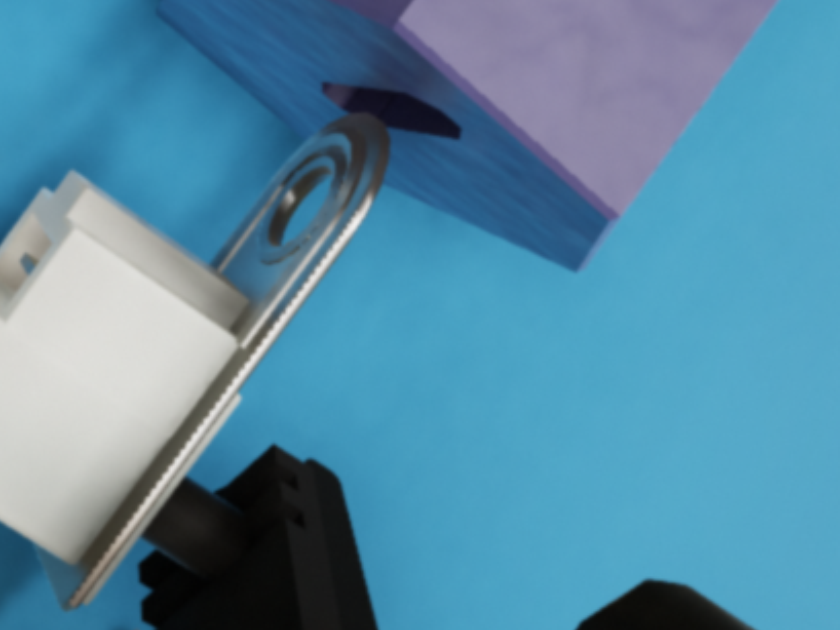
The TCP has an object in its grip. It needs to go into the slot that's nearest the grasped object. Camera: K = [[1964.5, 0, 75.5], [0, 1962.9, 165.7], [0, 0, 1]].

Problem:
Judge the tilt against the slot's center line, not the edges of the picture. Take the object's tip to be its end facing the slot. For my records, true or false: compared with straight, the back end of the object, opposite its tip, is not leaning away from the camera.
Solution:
False
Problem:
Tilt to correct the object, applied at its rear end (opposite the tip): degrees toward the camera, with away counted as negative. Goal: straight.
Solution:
9°
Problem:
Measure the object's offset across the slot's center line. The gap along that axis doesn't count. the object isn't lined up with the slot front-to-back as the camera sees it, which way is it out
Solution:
back, away from the camera
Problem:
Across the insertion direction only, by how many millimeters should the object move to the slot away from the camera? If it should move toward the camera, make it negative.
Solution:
-2.6 mm
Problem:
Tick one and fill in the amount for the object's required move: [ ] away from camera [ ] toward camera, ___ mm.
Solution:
Toward camera, 2.6 mm
